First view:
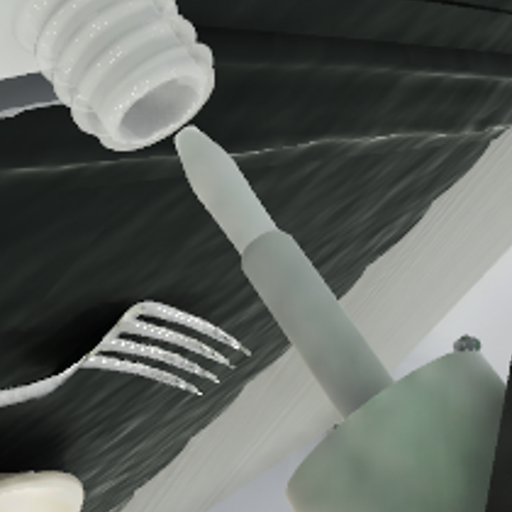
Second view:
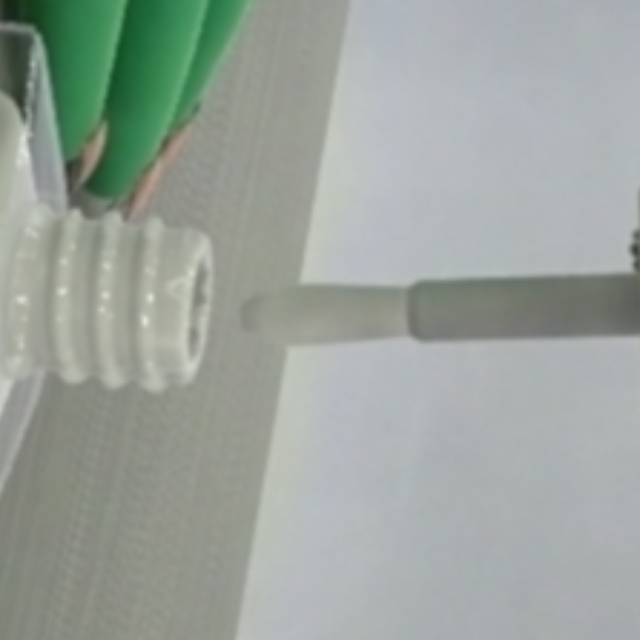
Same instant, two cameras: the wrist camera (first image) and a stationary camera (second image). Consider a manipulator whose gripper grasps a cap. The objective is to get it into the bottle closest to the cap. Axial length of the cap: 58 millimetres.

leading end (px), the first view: [186, 136]
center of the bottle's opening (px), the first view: [161, 110]
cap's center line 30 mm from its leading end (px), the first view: [411, 461]
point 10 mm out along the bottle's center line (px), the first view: [232, 207]
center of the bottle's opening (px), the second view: [199, 308]
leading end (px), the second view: [242, 316]
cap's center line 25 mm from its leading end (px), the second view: [611, 305]
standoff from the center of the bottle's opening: 3 mm
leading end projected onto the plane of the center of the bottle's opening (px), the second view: [199, 312]
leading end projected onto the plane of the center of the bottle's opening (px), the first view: [166, 108]

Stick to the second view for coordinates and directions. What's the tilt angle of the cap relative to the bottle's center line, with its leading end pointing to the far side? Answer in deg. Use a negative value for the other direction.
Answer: 2
